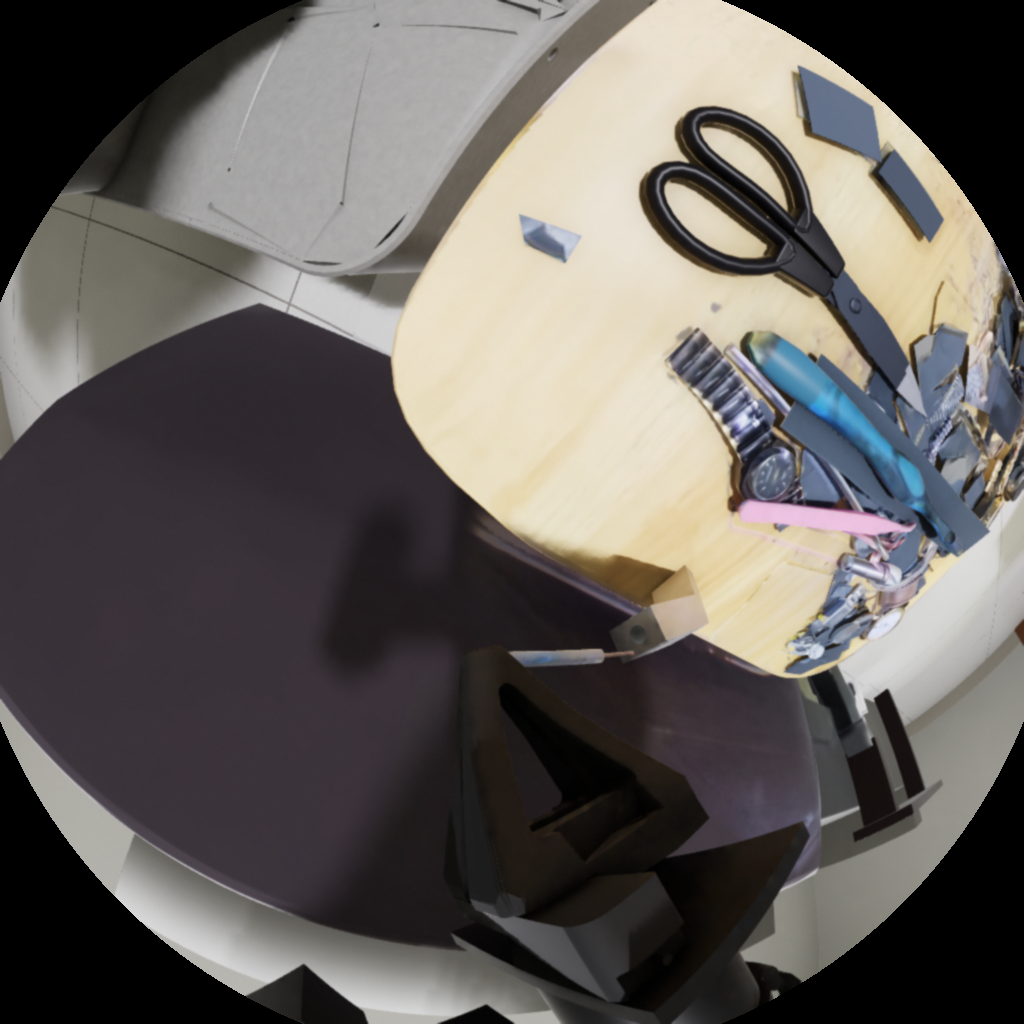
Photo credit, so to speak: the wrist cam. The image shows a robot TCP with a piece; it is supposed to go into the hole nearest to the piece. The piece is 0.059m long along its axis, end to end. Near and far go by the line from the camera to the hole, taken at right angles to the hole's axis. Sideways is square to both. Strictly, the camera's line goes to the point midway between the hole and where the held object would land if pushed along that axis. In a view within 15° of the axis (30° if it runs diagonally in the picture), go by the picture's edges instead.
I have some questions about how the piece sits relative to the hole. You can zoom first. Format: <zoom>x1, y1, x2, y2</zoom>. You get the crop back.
<zoom>570, 590, 710, 730</zoom>
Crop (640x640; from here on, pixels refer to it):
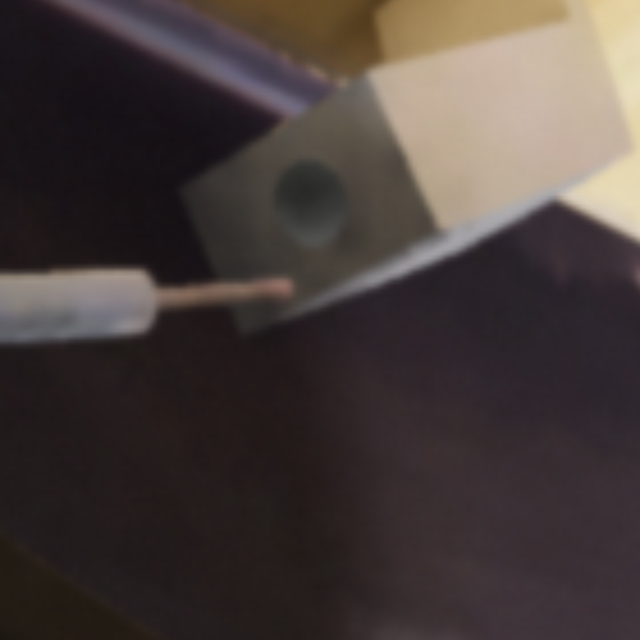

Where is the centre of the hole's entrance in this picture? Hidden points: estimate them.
(309, 203)

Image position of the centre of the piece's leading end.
(286, 289)

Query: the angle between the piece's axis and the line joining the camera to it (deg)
56°

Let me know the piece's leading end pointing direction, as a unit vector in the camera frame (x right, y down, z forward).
[0.96, 0.10, 0.26]

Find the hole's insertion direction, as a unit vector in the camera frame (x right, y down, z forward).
[0.81, 0.06, 0.59]

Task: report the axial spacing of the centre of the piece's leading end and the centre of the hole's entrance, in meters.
0.0097 m

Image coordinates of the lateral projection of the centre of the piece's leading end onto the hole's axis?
(245, 222)

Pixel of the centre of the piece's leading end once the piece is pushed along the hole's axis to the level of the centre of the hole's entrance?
(349, 266)

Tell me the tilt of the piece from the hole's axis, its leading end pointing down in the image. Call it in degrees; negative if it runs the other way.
12

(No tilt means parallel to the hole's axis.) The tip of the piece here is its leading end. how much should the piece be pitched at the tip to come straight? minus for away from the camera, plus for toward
-18°

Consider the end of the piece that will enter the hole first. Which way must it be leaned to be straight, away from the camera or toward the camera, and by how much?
Away from the camera, 18°

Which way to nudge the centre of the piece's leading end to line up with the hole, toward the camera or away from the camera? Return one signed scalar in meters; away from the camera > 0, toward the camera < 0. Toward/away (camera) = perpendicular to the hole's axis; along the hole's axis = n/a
0.0022

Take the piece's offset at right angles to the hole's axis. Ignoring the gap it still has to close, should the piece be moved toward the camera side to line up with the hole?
No

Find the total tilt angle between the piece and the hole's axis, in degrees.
21°
